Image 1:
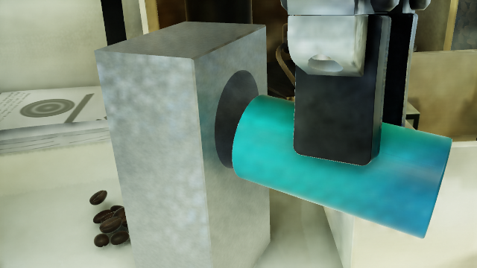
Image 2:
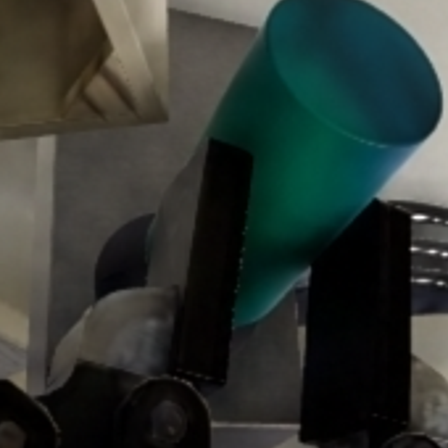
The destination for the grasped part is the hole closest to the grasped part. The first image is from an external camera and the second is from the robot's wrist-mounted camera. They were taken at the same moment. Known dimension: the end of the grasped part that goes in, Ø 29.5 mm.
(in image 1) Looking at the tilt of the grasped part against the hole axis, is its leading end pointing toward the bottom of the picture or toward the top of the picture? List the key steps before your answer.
Leading end at [253, 136]
50 mm back along its center line: [406, 179]
If it were straight, that would be at [409, 162]
The difference has a component of 18.0 px toward the bottom of the picture
At about 3.45 px/mm, that's 18.0 / 3.45 = 5.2 mm
Its rear end leans asin(5.2 / 50) = 6° that way, so its leading end points toward the top of the picture
Final answer: up
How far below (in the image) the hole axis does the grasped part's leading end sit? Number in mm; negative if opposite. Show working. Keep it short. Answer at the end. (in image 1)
Leading end at [253, 136], hole at [239, 119]
Gap along the axis ≈ 7.6 mm
Pushed straight in, it lands at [233, 133]
Its miss has a component of 14.2 px toward the bottom of the picture
Scale that way ≈ 2.84 px/mm
Offset = 14.2 / 2.84 = 5.0 mm
Final answer: 5.0
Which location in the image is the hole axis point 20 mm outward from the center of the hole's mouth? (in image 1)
[292, 127]
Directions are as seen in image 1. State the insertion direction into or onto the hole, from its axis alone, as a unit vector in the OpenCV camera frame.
[-0.89, -0.15, 0.42]
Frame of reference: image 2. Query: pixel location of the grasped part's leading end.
[215, 261]
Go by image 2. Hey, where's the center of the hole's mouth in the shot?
[180, 288]
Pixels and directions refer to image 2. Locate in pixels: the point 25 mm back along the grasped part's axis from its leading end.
[265, 192]
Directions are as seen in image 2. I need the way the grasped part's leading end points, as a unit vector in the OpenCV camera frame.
[-0.42, 0.46, 0.78]
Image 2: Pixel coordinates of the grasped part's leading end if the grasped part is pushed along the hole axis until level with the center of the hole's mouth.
[204, 276]
